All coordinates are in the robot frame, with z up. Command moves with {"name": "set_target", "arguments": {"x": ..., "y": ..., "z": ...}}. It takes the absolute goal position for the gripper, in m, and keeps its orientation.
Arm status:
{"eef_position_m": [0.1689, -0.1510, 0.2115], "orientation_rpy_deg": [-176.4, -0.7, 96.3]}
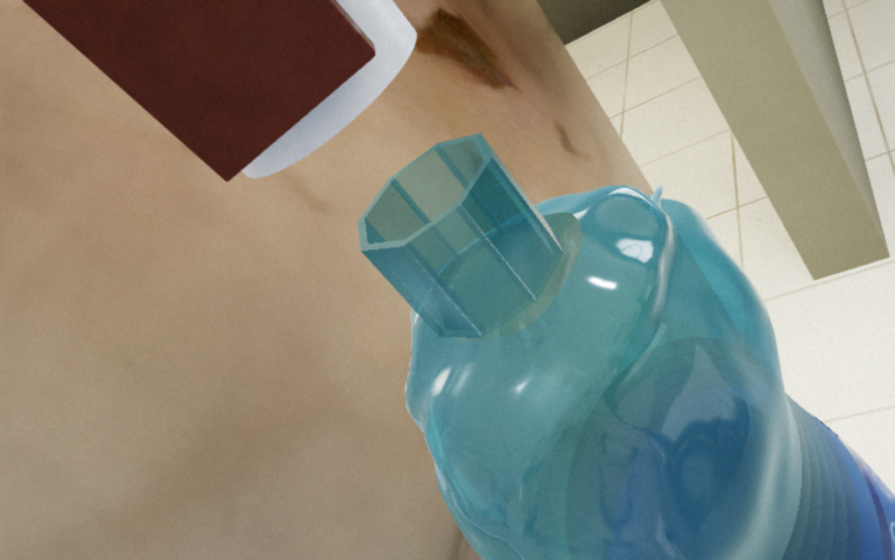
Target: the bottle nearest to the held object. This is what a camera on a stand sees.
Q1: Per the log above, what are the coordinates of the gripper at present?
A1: [0.1689, -0.1510, 0.2115]
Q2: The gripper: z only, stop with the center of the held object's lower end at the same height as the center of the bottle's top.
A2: {"name": "set_target", "arguments": {"x": 0.1689, "y": -0.1510, "z": 0.1921}}
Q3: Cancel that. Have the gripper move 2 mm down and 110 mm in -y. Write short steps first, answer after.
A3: Now at [0.1689, -0.1510, 0.2115]
Move by [0.0000, -0.1100, -0.0020]
x: 0.1689 + 0.0000 = 0.1689
y: -0.1510 - 0.1100 = -0.2610
z: 0.2115 - 0.0020 = 0.2095
Answer: {"name": "set_target", "arguments": {"x": 0.1689, "y": -0.2610, "z": 0.2095}}
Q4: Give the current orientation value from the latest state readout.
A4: [-176.4, -0.7, 96.3]
